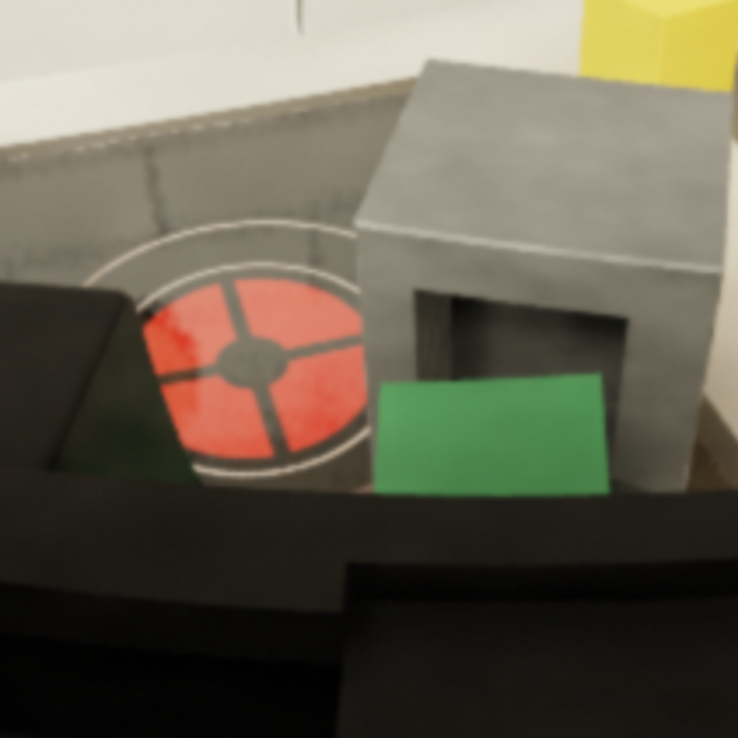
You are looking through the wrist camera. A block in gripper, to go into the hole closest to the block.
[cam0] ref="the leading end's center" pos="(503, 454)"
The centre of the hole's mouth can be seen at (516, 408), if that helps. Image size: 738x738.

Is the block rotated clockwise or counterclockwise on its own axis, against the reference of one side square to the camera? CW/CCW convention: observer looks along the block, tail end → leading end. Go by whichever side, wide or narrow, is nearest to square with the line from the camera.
Counterclockwise
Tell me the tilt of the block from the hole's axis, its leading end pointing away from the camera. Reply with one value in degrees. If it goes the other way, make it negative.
-11
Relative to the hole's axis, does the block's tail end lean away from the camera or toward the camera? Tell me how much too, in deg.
11° away
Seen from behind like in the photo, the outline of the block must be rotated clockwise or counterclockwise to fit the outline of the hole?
clockwise
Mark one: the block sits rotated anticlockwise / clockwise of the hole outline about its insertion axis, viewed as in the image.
anticlockwise
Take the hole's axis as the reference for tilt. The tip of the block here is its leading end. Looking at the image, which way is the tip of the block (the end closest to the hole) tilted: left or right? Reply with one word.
left
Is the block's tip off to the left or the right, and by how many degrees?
The left, 12°
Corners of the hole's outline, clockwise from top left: (413, 288), (628, 317), (606, 510), (420, 482)
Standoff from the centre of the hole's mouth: 8.8 mm
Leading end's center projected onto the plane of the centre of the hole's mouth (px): (514, 407)
